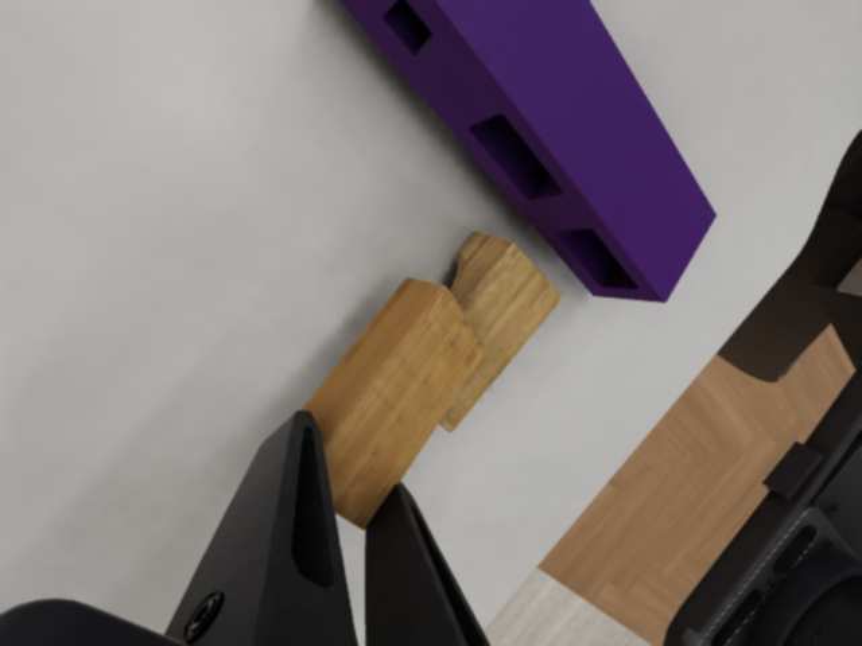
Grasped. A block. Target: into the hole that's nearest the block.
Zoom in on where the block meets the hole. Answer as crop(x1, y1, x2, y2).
crop(230, 70, 720, 560)
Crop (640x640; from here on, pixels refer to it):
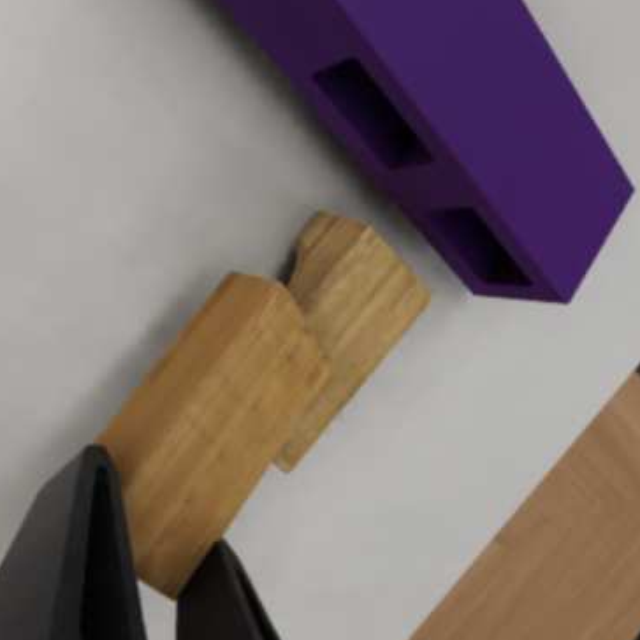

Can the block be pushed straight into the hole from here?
No. Tilt the block's tail end 7° away from the camera, pivoting on its leading end. Turn it 16° counterclockwise, as seen from its tail end. Shift the block 9.3 mm left and 6.9 mm towards the camera. Then push it straight in.

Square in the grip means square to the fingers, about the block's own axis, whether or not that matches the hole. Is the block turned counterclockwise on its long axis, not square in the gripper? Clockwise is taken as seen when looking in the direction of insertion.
No
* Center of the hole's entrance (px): [373, 119]
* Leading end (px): [285, 318]
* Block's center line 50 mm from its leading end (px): [143, 514]
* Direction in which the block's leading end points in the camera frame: [0.56, -0.76, 0.32]
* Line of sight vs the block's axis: 69°
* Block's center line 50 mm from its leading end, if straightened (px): [149, 515]
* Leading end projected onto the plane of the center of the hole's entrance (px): [397, 156]
